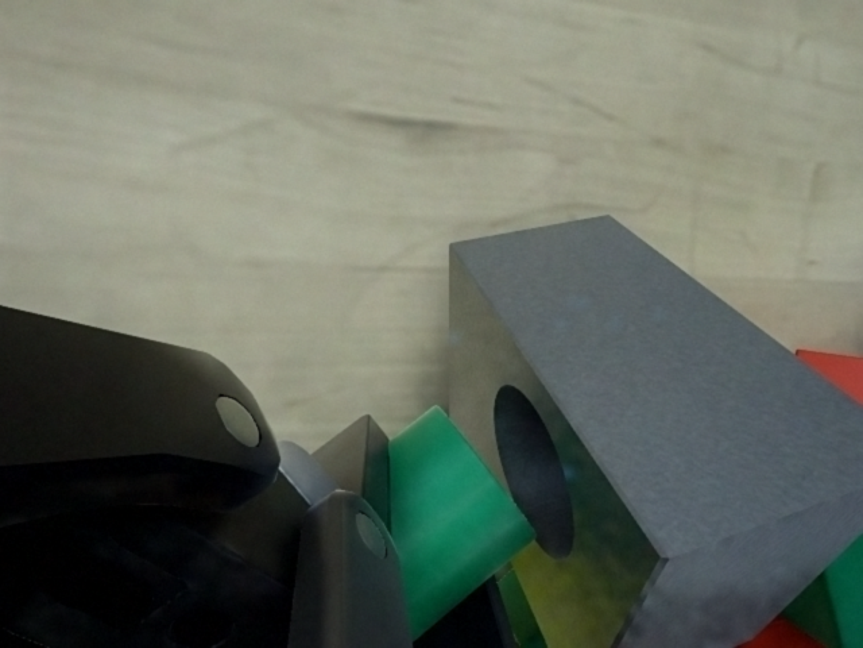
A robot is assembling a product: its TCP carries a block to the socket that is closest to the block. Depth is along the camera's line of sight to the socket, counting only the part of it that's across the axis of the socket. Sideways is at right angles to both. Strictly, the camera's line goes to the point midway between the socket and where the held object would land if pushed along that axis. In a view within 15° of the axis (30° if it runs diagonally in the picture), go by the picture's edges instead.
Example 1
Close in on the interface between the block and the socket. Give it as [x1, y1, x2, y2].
[280, 300, 610, 630]
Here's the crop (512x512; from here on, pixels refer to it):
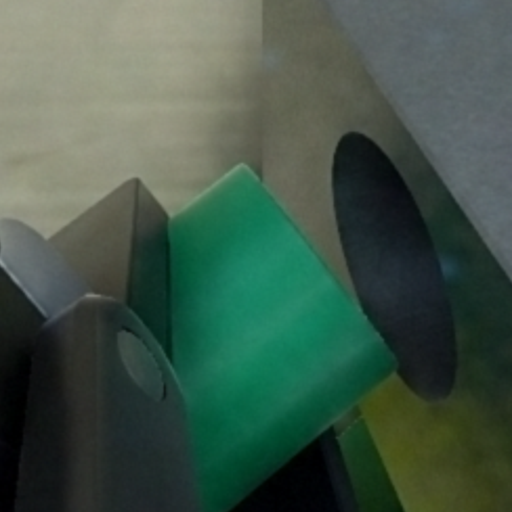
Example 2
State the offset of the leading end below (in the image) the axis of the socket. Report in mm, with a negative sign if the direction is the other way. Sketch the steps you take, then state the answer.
Leading end at [318, 259], socket at [384, 262]
Gap along the axis ≈ 7.0 mm
Pushed straight in, it lands at [370, 244]
Its miss has a component of 21.1 px up in the image
Scale that way ≈ 8.61 px/mm
Offset = 21.1 / 8.61 = 2.5 mm
Final answer: -2.5
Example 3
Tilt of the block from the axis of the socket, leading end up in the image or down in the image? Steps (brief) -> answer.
Leading end at [318, 259]
10 mm back along its center line: [253, 311]
If it were straight, that would be at [240, 281]
The difference has a component of 32.4 px down in the image
At about 8.75 px/mm, that's 32.4 / 8.75 = 3.7 mm
Its tail end leans asin(3.7 / 10) = 22° that way, so its leading end points up in the image
Final answer: Up
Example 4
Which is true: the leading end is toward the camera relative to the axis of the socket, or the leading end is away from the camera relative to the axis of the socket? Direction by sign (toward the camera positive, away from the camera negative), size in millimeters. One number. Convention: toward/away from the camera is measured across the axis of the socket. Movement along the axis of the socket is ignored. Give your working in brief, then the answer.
Leading end at [318, 259], socket at [384, 262]
Gap along the axis ≈ 7.0 mm
Pushed straight in, it lands at [370, 244]
Its miss has a component of 8.1 px away from the camera
Scale that way ≈ 2.63 px/mm
Offset = 8.1 / 2.63 = 3.1 mm
Final answer: -3.1
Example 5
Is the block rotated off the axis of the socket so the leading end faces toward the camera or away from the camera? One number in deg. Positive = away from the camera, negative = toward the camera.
-13
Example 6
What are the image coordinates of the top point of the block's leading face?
[243, 162]
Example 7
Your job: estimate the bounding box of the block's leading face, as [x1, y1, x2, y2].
[243, 161, 400, 365]
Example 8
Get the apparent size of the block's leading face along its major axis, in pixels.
257 px
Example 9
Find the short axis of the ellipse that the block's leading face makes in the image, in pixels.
7 px
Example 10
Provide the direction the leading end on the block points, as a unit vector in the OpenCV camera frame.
[0.79, -0.60, 0.11]
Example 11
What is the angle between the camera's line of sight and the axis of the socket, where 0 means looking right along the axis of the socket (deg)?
71 degrees
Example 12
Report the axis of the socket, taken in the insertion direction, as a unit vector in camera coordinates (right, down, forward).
[0.95, -0.21, 0.22]
